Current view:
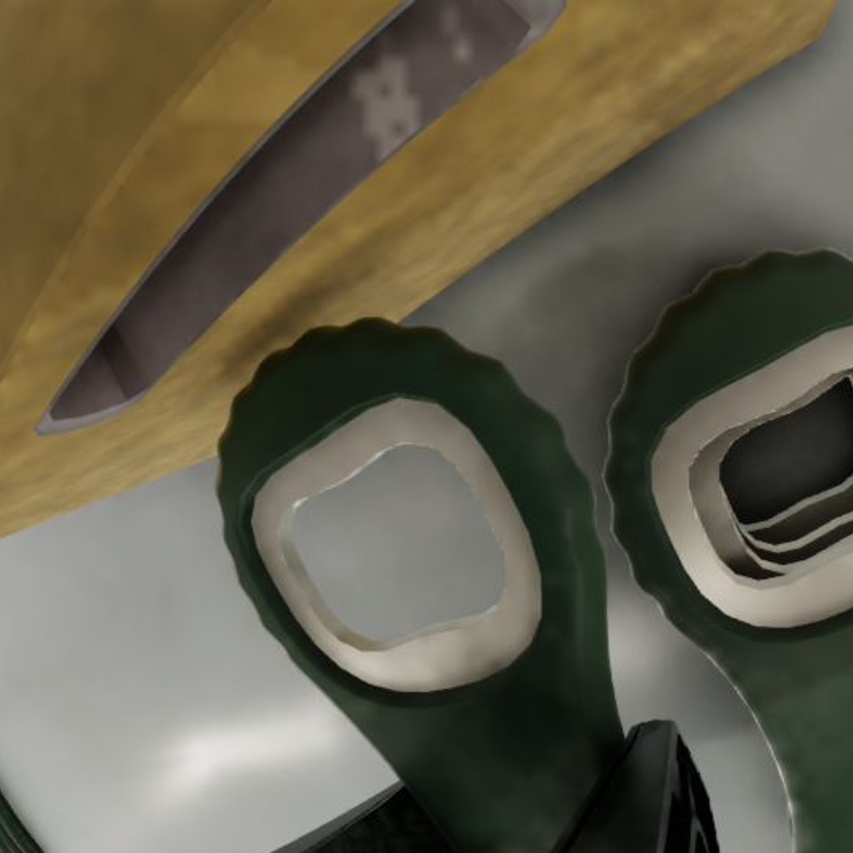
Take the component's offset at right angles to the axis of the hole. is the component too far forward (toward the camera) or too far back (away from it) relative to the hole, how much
too far back, 21.9 mm
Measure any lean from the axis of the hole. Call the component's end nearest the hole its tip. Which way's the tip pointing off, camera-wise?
Away from the camera.
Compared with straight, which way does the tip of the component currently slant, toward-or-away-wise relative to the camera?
Away from the camera
